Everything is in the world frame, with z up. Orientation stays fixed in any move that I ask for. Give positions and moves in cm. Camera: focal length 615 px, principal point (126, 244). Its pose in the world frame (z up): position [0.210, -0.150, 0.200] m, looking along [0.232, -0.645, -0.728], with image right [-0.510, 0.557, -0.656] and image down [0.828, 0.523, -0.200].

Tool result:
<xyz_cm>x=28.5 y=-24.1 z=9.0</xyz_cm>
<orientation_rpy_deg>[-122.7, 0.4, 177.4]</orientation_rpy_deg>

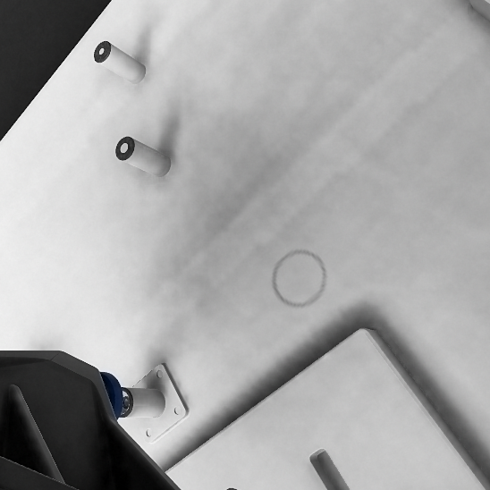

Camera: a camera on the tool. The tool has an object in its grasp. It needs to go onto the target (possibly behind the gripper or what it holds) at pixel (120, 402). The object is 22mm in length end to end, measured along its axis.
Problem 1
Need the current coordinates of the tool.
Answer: x=28.5 y=-24.1 z=9.0
